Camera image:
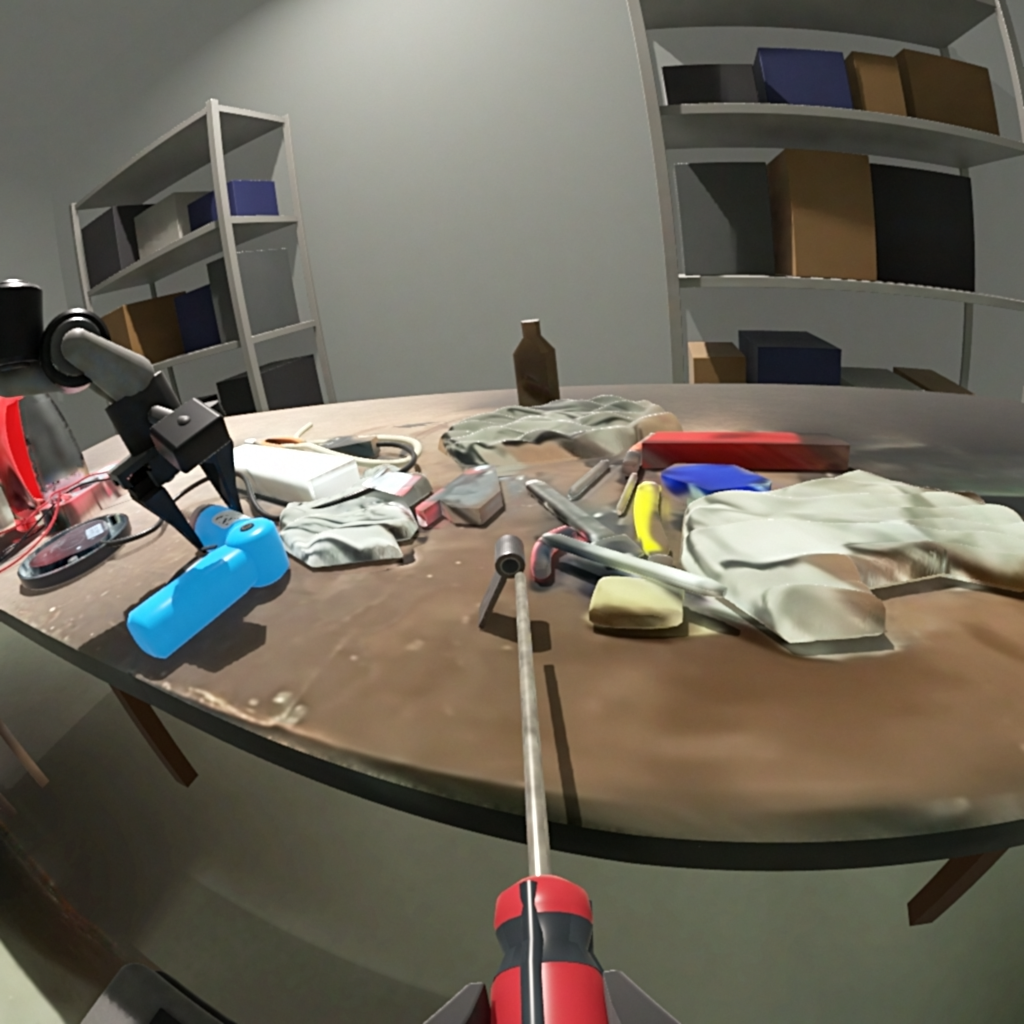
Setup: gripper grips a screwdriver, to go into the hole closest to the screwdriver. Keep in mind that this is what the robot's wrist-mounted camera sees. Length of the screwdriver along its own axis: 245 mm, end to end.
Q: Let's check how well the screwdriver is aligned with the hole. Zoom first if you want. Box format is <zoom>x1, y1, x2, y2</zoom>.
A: <zoom>480, 530, 580, 630</zoom>
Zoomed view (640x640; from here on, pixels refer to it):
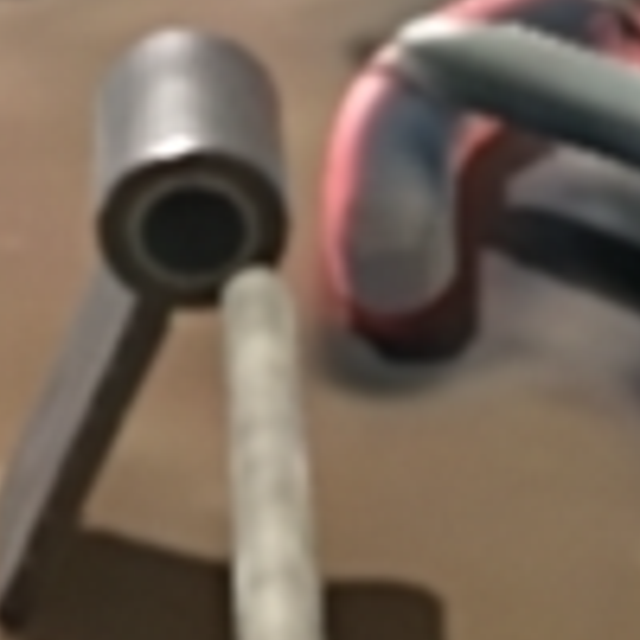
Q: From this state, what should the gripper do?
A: Swing the screwdriver's tail end 7° away from the camera, pivoting on its leading end. Shift the screwdriver 5 mm left and 2 mm away from the camera. Then slide it straight in.
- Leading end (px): (257, 300)
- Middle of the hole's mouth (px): (193, 231)
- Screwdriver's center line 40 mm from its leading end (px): (275, 556)
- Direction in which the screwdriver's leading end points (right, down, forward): [-0.01, -0.31, 0.95]
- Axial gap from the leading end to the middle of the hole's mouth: 14 mm
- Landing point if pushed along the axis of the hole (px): (250, 208)
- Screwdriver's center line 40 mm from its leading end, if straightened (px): (280, 619)
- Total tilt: 7°
